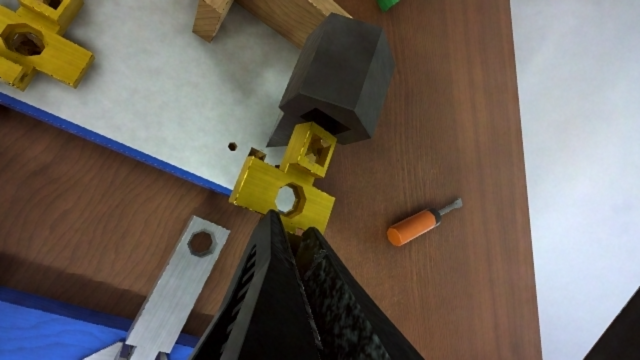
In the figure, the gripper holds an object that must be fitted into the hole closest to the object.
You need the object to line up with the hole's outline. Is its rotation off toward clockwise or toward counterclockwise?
It's off toward clockwise.
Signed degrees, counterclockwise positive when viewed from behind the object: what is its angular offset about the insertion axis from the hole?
-10
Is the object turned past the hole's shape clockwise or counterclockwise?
clockwise
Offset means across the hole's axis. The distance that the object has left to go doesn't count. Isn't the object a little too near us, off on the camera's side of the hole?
No
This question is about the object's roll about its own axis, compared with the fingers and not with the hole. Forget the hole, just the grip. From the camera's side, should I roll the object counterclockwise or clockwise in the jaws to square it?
counterclockwise
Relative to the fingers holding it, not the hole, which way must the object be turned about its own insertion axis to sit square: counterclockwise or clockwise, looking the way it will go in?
Counterclockwise
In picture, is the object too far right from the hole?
No
